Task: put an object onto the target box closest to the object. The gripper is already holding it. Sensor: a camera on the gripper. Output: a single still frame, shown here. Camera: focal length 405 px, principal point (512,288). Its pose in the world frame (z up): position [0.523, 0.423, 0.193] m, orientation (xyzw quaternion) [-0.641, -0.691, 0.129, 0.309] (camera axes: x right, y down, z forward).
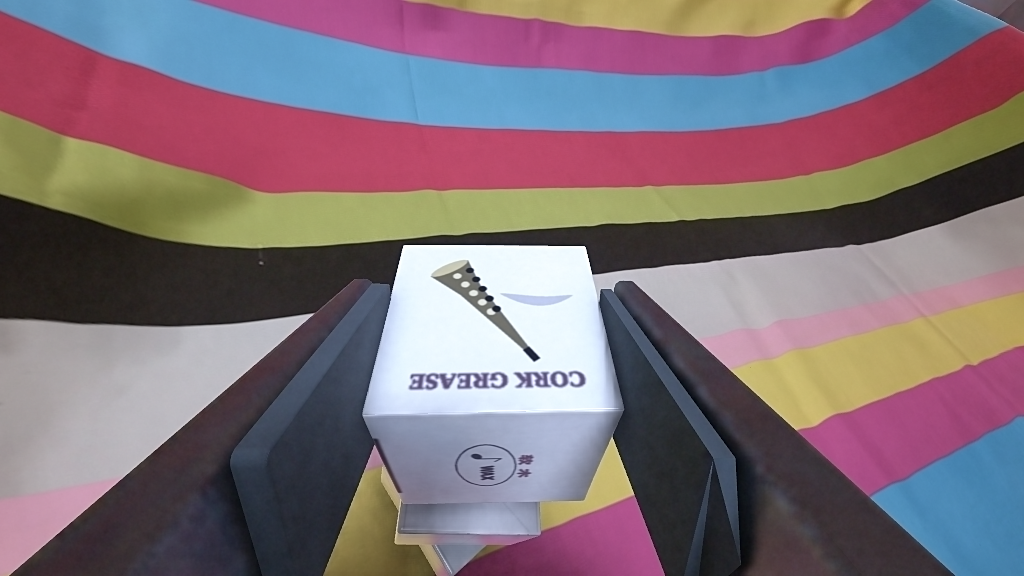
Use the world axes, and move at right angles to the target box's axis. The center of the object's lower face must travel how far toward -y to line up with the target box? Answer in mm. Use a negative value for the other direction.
-0.7
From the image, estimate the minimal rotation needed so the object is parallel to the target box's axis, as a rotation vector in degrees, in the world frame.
[-13, 10, 0]
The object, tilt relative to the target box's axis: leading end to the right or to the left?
right
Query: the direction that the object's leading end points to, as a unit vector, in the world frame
[0.17, 0.23, -0.96]
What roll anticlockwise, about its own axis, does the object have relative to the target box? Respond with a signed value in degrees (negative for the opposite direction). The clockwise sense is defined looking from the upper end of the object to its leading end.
0
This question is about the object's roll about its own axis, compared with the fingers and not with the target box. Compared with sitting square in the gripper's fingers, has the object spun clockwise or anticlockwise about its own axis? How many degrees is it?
0°
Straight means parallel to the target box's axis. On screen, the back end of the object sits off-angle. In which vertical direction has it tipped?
Up
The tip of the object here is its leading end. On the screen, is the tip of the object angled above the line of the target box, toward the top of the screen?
No
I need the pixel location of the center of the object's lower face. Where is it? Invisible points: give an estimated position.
(494,418)
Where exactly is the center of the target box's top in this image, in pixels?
(475,448)
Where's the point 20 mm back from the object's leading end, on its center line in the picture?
(494,372)
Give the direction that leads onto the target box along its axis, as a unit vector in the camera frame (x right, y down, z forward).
[-0.26, 0.57, 0.78]
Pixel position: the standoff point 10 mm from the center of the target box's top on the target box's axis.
(482,439)
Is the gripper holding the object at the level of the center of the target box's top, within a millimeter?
no
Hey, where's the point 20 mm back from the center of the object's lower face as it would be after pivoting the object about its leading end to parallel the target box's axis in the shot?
(516,388)
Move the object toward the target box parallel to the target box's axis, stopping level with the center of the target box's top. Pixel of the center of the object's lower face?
(473,448)
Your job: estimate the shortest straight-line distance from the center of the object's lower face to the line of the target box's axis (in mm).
0.7 mm
